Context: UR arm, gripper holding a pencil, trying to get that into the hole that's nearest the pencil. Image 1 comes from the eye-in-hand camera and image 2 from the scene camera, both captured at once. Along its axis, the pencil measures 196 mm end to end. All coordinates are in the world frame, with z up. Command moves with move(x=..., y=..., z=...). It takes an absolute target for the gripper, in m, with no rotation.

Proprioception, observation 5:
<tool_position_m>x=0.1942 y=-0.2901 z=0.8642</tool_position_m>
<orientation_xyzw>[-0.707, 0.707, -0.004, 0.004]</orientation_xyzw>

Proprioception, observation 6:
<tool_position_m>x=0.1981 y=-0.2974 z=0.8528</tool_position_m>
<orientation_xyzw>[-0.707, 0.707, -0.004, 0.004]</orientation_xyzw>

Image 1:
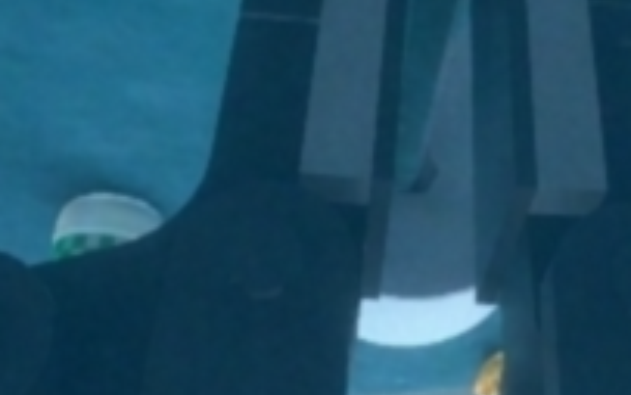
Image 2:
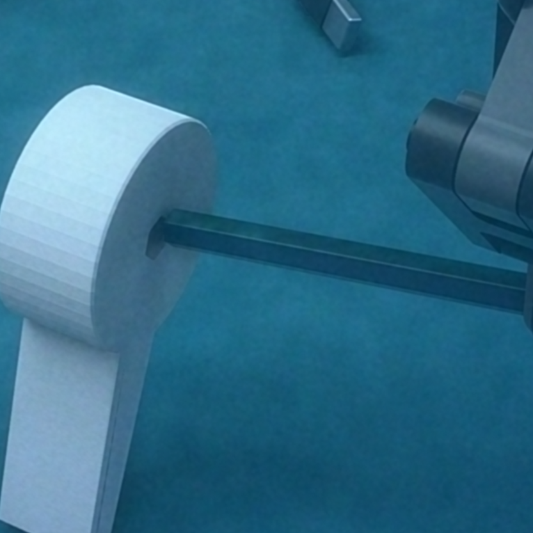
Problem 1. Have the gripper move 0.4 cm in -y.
move(x=0.1981, y=-0.3014, z=0.8528)

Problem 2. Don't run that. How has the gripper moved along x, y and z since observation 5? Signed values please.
x=0.0039 y=-0.0073 z=-0.0114
